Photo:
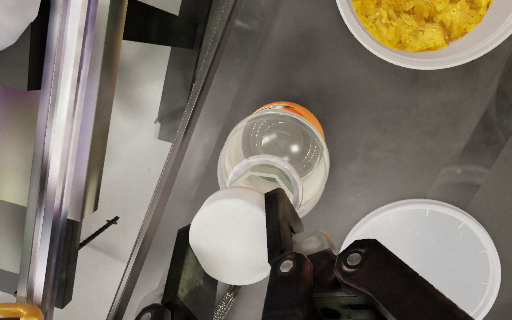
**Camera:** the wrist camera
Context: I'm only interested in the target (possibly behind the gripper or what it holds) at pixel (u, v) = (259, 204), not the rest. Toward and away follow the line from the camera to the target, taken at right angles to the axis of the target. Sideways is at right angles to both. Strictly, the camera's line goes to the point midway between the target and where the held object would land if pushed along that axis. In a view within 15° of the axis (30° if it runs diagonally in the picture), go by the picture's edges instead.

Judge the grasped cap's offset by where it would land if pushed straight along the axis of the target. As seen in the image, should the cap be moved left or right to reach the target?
Right
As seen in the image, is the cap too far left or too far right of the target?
Too far left
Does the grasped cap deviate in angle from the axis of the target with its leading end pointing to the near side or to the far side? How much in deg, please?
near side, 3 deg
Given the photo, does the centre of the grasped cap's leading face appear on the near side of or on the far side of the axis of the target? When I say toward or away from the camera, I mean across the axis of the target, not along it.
far side
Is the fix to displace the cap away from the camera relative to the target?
No
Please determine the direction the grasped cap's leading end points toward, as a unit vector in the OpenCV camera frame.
[0.16, -0.26, 0.95]
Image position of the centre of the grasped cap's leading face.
[241, 227]
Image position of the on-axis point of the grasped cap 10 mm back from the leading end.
[235, 239]
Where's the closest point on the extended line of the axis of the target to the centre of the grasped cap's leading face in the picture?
[255, 216]
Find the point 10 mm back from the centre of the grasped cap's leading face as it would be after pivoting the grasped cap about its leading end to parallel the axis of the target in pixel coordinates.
[236, 238]
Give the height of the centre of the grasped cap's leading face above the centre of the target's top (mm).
14 mm
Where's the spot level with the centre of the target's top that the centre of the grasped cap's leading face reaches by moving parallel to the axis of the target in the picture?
[246, 214]
